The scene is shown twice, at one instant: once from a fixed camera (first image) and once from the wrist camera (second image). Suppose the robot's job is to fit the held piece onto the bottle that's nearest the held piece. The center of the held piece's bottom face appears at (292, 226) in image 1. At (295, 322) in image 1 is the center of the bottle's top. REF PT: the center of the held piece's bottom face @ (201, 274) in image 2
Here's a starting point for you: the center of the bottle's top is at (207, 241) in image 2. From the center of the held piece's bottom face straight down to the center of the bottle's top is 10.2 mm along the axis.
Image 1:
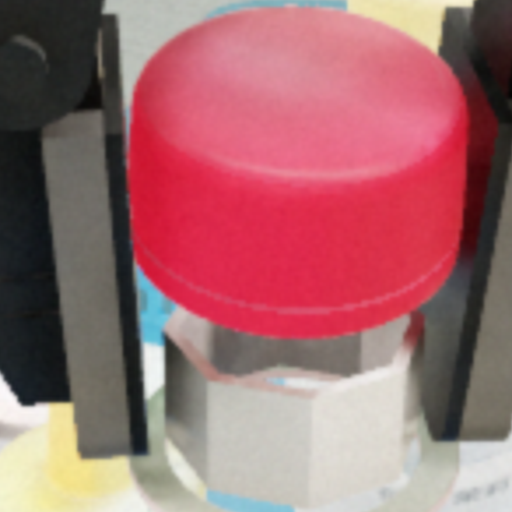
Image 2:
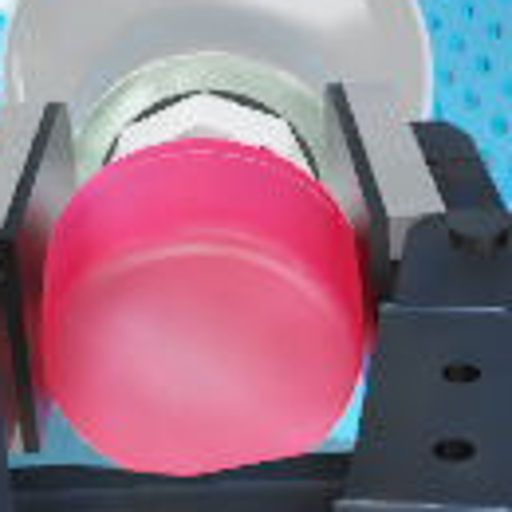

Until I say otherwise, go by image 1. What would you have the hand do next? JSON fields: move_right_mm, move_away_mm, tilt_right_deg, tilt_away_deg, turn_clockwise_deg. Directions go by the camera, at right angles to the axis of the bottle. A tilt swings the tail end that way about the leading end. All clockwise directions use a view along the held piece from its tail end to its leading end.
{"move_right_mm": 0.5, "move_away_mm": -0.2, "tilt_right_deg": -2, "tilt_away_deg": 10, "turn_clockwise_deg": 0}
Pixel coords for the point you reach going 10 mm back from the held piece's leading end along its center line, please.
(297, 138)
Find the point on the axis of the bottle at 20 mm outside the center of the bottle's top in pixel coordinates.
(300, 131)
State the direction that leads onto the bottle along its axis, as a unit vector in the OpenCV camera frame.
[0.00, 0.89, 0.45]
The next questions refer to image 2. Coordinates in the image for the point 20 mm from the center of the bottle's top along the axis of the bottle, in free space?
(205, 315)
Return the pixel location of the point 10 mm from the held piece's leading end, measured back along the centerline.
(201, 331)
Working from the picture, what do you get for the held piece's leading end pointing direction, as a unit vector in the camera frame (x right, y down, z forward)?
[0.03, -0.46, 0.89]
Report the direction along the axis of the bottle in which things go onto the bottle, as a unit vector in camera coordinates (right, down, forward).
[0.05, -0.29, 0.96]
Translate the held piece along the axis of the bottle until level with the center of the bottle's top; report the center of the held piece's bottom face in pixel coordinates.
(203, 238)
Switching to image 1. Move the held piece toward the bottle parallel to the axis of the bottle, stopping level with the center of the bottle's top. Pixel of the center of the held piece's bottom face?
(290, 321)
